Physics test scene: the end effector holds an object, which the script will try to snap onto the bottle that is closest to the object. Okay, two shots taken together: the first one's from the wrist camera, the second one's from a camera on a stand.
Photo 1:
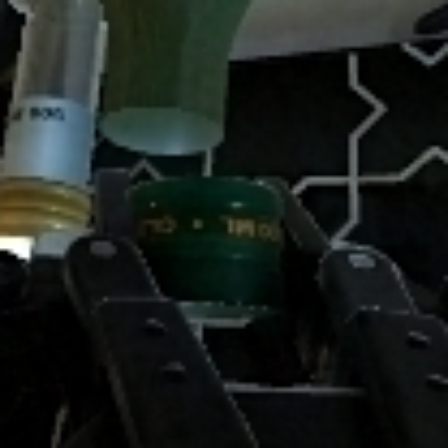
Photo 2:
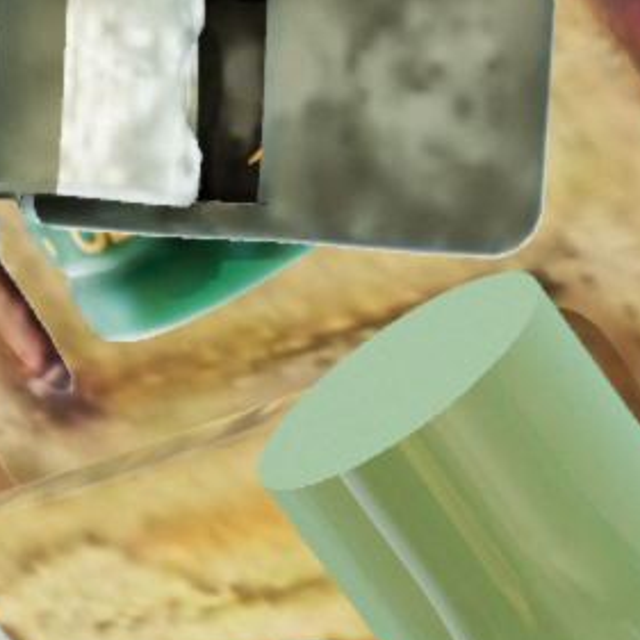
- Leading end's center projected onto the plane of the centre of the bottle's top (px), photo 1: x=205, y=138
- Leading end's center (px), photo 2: x=275, y=233
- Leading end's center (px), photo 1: x=201, y=194
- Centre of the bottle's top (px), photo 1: x=161, y=132
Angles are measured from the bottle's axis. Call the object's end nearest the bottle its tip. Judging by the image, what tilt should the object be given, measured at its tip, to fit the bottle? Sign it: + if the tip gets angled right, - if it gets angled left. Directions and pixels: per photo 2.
3°
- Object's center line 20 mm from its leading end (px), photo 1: x=201, y=294
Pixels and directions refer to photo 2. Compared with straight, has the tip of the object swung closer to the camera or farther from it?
closer
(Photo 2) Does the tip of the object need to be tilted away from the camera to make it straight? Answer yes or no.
yes
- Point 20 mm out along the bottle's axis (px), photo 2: x=241, y=165
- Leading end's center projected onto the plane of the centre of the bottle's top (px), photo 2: x=366, y=357
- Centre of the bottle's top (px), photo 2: x=397, y=378
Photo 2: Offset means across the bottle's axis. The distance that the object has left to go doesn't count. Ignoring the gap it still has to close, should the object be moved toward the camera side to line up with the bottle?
Yes
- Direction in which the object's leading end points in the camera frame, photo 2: [0.53, 0.84, 0.14]
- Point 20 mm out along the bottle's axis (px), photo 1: x=152, y=226
